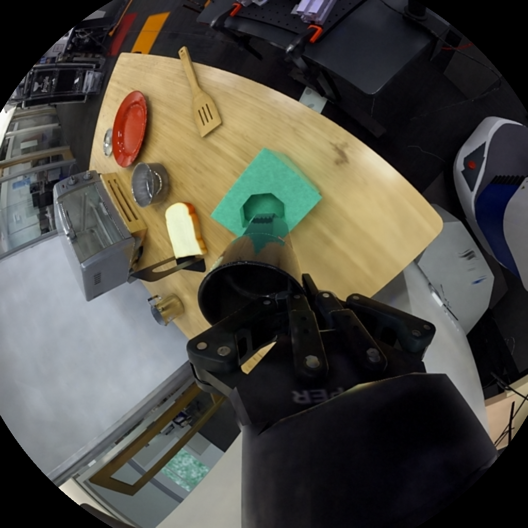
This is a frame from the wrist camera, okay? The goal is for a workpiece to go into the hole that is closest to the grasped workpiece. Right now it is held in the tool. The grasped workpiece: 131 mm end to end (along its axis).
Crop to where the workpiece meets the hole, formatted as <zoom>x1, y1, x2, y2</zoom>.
<zoom>160, 130, 350, 320</zoom>
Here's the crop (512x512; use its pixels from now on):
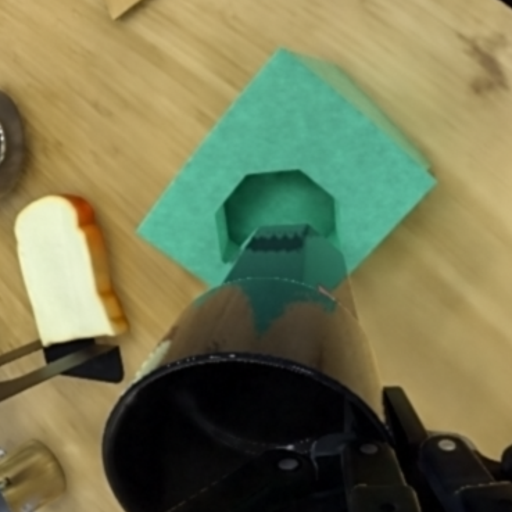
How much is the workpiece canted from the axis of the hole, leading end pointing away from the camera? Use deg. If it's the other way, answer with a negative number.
-1.1
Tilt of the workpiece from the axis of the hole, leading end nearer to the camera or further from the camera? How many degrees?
Nearer, 1.1°
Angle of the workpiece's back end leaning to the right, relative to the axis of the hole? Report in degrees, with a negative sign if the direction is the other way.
-4.9
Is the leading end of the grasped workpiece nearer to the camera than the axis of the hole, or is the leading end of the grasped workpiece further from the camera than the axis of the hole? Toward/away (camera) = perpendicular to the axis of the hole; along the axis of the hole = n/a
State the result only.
Further
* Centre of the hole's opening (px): (279, 231)
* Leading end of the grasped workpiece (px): (288, 278)
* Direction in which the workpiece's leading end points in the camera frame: [0.09, -0.52, 0.85]
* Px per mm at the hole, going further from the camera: 2.0
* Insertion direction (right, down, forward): [0.01, -0.51, 0.86]
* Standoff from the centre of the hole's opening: 27.4 mm
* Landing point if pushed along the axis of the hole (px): (287, 257)
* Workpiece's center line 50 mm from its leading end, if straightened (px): (289, 329)
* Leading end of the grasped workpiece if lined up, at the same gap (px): (278, 250)
